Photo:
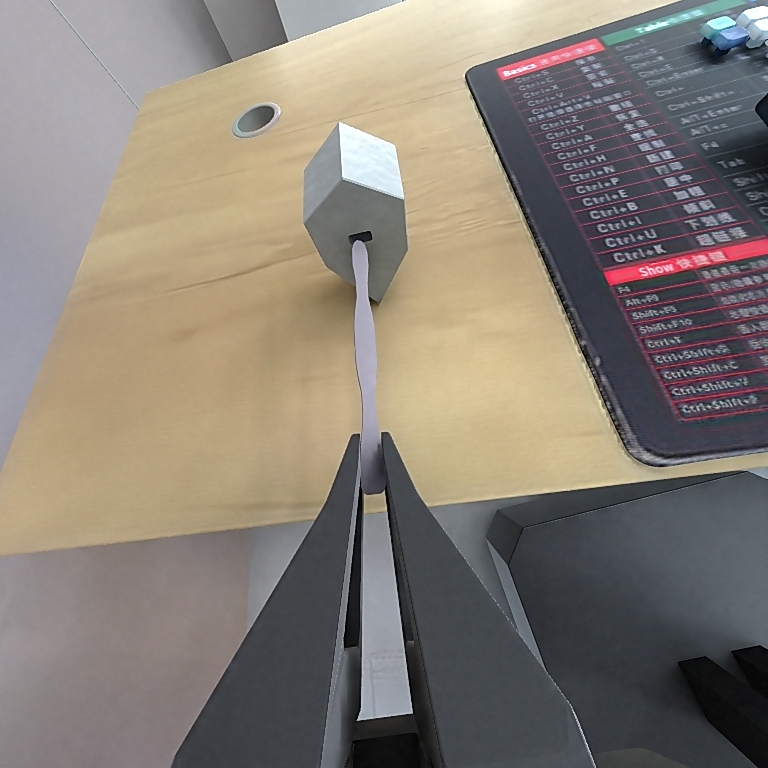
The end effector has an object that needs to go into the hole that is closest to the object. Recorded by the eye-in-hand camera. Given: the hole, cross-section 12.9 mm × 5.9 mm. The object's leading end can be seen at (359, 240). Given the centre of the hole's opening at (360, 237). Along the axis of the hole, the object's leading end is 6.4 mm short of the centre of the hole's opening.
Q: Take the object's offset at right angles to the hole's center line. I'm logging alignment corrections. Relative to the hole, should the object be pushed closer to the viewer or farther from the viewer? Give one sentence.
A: It should be pushed farther from the viewer.
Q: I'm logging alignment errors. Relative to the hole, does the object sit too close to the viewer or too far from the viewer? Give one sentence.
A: It sits too close to the viewer.
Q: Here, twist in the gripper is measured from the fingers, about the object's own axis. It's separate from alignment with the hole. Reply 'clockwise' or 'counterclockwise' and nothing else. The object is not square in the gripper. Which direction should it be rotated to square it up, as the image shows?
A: counterclockwise
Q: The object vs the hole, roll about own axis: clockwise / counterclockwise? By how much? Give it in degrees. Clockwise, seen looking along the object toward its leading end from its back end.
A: 23° clockwise
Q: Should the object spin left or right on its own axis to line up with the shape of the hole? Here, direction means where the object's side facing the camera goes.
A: left
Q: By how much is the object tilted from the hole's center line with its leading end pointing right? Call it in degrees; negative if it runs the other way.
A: +1
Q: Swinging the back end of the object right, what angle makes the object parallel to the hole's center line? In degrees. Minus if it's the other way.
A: +1
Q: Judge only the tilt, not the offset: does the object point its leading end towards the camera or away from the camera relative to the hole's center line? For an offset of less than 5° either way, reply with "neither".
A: neither
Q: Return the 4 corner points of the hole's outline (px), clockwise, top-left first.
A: (347, 235), (370, 230), (373, 240), (350, 245)
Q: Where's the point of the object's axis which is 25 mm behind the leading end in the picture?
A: (361, 281)
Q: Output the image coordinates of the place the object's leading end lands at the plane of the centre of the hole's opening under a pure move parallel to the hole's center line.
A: (358, 231)
